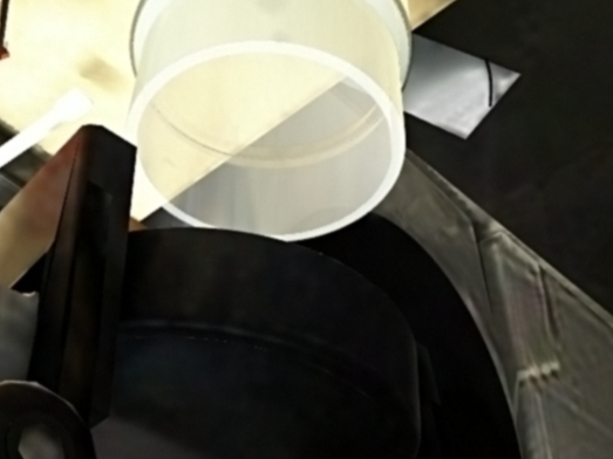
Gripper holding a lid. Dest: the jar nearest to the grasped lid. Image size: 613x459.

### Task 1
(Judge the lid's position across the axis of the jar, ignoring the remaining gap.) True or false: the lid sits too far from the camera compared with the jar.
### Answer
True
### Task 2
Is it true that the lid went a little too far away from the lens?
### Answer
Yes
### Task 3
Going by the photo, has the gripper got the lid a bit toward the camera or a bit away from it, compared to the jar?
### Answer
A bit away from the camera, 6.0 mm.
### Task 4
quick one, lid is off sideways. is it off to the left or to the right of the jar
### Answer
to the left
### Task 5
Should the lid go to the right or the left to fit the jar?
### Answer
It should go to the right.
